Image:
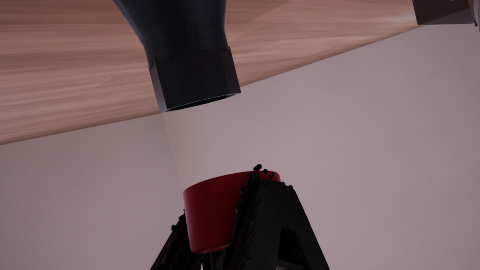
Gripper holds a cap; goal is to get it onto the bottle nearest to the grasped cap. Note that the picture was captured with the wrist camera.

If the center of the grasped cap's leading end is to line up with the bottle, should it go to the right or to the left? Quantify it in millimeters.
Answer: Left, 3.2 mm
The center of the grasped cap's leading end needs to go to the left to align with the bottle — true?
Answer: Yes
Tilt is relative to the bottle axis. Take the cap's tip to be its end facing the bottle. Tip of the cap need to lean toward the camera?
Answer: Yes
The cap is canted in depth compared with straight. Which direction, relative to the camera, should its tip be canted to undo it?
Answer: Toward the camera
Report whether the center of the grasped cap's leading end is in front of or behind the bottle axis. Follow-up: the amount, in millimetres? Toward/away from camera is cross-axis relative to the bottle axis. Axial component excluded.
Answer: Hard to tell from this view: probably between 6.0 mm in front and 16.0 mm behind. A closer look or another angle would help.
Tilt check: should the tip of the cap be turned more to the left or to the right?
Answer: left
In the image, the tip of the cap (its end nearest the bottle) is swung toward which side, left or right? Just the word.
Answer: right
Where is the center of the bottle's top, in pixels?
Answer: (200, 103)
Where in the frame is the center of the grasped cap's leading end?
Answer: (231, 184)
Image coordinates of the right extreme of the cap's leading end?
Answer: (279, 175)
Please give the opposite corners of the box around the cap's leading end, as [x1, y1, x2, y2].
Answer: [182, 169, 278, 197]
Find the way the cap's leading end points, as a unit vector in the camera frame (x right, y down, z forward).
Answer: [-0.19, -0.93, 0.32]
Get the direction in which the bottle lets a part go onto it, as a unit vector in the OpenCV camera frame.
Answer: [-0.24, -0.97, -0.05]
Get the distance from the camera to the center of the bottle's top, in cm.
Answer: 12.0 cm
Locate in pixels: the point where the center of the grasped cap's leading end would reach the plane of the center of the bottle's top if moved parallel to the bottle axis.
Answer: (210, 100)
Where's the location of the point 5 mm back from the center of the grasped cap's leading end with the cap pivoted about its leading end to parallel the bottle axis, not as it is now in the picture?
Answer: (234, 199)
